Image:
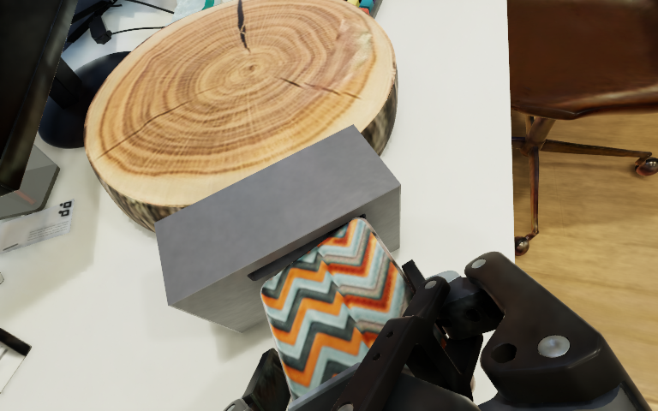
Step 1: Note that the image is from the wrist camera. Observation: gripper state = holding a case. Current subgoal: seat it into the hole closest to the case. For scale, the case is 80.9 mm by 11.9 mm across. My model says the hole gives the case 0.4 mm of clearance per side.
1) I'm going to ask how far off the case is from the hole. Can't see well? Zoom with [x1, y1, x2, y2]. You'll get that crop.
[220, 190, 430, 400]
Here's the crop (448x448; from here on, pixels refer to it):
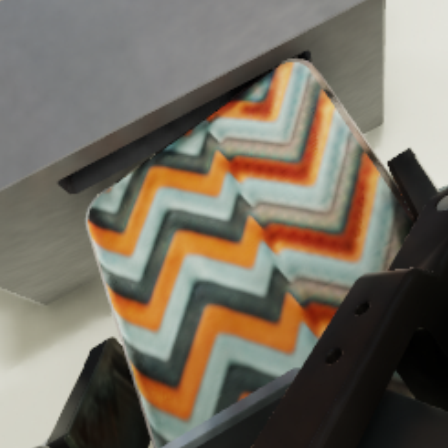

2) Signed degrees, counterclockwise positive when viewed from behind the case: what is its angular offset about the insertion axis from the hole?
+14.3

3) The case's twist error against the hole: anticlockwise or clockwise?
The twist error is anticlockwise.

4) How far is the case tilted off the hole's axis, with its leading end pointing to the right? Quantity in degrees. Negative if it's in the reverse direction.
0.4

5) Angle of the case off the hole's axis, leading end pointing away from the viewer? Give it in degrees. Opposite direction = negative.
7.3

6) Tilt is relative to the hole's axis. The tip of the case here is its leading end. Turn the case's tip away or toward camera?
toward

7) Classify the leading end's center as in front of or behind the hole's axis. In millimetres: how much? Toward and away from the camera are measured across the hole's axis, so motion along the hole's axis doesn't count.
behind, 3 mm
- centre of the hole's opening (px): [189, 123]
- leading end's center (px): [196, 135]
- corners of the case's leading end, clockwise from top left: [85, 201], [291, 51], [306, 69], [108, 211]
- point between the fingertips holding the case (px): [271, 262]
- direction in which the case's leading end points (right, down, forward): [-0.40, -0.66, 0.64]
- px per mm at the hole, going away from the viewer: 1.6
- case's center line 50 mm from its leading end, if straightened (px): [273, 294]
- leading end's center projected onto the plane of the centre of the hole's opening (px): [191, 127]
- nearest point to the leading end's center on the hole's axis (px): [194, 131]
